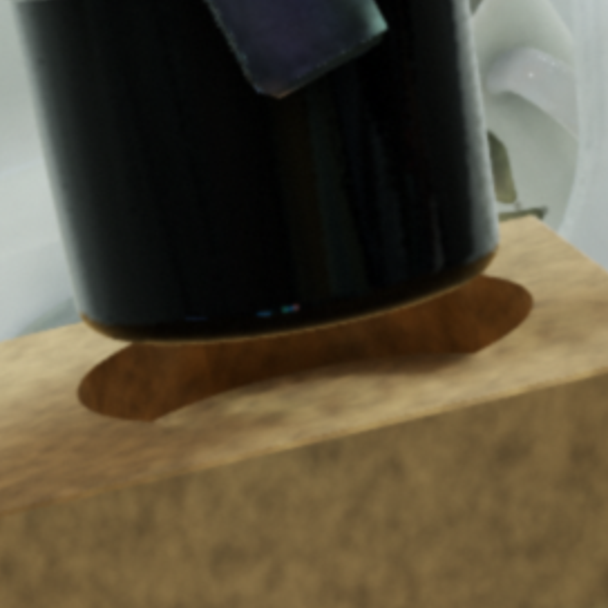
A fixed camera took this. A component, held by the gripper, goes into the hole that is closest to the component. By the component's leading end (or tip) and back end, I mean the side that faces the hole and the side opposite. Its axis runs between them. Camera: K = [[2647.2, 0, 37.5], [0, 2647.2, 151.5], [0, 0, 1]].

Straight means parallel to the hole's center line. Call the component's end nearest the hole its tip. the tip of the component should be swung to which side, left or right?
right

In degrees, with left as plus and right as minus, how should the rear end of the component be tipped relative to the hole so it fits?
+2°

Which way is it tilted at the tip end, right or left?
left

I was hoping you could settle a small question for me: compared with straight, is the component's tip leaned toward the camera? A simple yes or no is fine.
Yes

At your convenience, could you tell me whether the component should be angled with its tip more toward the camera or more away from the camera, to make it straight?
Away
